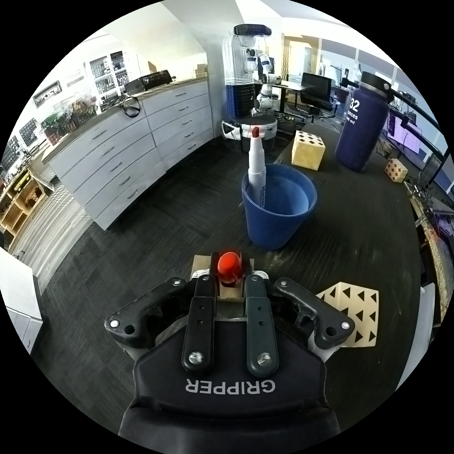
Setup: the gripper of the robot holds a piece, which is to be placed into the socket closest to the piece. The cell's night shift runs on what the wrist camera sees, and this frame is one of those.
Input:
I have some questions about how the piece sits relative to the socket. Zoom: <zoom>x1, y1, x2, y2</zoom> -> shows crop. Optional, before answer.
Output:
<zoom>200, 230, 300, 330</zoom>
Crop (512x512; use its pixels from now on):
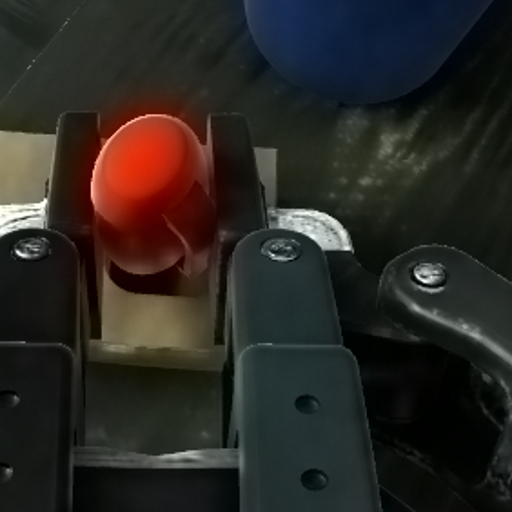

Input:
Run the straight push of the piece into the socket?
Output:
No. Tilt the piece's top 6 degrees to the far side, pivoting on its leading end. Shift the piece 0.20 cm to the near side. Then slide it straight in.

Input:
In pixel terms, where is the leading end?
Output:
x=162, y=232

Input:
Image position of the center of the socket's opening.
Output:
x=163, y=246

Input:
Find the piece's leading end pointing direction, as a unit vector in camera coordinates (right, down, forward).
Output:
[0.05, 0.46, 0.89]

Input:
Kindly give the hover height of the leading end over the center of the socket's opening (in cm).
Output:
0.26 cm

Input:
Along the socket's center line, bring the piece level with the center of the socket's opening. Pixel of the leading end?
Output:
x=162, y=236
